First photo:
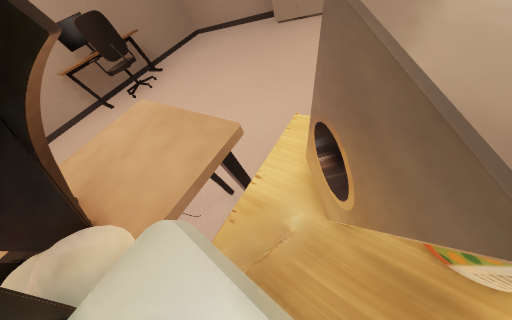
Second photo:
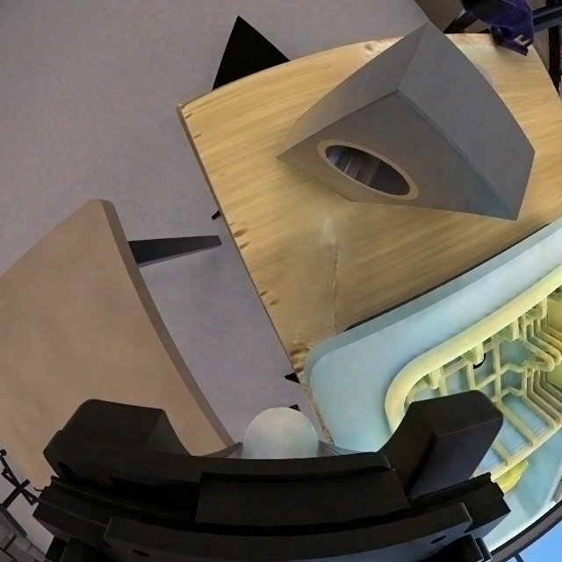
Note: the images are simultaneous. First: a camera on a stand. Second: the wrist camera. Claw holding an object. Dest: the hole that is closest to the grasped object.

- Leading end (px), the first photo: (117, 243)
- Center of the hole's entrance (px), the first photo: (328, 161)
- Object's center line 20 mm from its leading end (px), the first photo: (88, 266)
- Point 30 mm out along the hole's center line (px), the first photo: (268, 176)
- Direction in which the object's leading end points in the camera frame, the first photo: [0.79, -0.62, -0.01]
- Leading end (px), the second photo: (283, 417)
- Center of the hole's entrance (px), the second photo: (366, 171)
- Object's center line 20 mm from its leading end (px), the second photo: (281, 444)
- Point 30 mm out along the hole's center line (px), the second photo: (336, 233)
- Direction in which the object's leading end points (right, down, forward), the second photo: [0.05, -0.96, -0.27]
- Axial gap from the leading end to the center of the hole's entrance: 115.3 mm
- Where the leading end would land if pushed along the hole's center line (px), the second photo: (407, 193)
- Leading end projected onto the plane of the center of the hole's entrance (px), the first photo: (348, 194)
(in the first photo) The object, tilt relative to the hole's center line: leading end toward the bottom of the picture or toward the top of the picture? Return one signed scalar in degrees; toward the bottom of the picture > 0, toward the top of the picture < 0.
-24
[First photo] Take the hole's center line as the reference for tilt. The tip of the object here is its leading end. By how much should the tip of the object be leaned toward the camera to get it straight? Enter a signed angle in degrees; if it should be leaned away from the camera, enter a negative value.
4°
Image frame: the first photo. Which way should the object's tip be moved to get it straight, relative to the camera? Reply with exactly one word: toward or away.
toward
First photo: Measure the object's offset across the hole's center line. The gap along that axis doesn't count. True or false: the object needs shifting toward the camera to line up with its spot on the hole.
False
